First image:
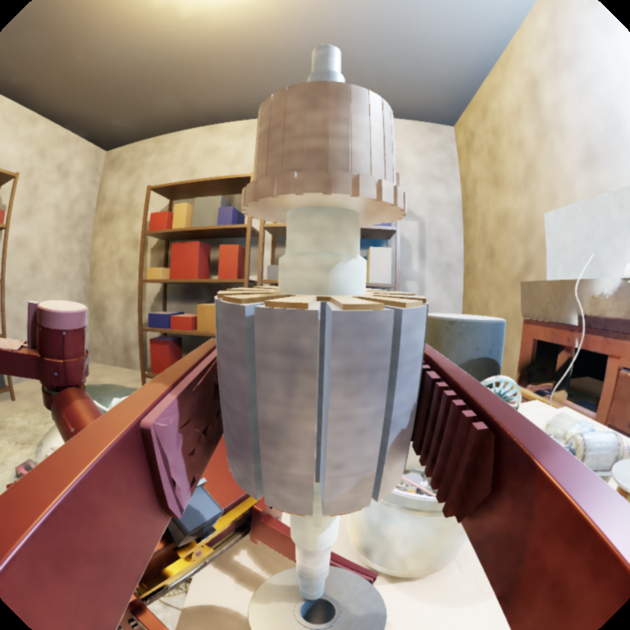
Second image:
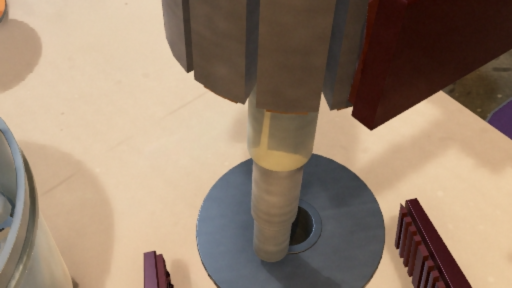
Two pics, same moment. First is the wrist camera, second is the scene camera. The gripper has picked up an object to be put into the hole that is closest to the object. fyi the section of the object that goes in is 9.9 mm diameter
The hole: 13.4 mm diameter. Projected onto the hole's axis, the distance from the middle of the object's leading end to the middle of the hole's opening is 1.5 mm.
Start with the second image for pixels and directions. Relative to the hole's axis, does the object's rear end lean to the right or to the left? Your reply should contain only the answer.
Right
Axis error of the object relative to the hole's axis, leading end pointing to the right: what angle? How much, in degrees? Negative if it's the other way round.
-4
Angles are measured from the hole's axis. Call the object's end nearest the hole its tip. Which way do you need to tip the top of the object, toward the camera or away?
toward
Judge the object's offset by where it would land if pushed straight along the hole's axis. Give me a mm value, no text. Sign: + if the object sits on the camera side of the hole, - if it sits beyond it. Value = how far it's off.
8
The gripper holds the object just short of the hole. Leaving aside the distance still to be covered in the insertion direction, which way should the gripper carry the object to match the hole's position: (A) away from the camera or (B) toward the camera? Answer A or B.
A
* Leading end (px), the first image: (311, 591)
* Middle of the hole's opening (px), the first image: (317, 611)
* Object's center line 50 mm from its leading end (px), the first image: (314, 524)
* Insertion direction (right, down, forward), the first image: [-0.03, 1.00, 0.07]
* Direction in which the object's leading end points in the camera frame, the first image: [-0.02, 0.99, 0.15]
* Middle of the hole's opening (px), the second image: (289, 224)
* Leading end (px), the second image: (270, 248)
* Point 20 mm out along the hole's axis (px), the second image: (290, 186)
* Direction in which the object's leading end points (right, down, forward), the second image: [-0.03, 0.65, 0.76]
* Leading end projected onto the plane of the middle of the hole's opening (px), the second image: (270, 250)
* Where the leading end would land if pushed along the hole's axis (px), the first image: (311, 593)
